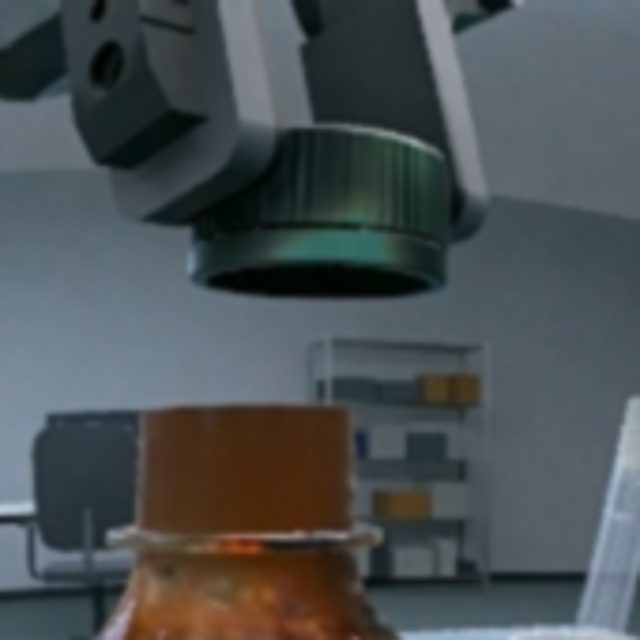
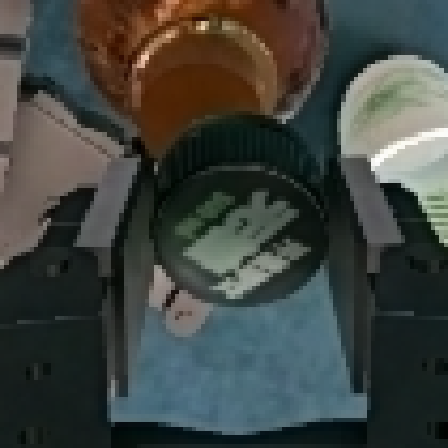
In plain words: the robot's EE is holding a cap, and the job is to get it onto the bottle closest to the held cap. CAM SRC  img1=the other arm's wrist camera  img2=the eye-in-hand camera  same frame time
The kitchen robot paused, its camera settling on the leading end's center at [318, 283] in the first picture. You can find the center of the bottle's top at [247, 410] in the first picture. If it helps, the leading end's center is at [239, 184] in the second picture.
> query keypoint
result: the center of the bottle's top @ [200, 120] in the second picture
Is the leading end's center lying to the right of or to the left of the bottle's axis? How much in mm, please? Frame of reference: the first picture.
Right, 8.7 mm

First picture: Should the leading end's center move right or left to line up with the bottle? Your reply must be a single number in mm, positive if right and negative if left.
-8.7

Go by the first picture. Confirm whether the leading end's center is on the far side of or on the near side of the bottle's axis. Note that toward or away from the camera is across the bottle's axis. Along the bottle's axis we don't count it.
Far side
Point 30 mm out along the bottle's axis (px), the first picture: [242, 169]
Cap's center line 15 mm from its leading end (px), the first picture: [318, 165]
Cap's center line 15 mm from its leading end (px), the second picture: [238, 235]
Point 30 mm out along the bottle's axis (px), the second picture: [193, 206]
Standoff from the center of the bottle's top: 15.8 mm
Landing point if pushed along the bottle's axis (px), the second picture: [238, 141]
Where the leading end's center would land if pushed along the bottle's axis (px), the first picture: [320, 410]

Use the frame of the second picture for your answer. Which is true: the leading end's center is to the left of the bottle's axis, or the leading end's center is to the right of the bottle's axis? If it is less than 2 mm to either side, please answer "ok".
Right

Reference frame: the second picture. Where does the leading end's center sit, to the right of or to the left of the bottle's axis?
Right
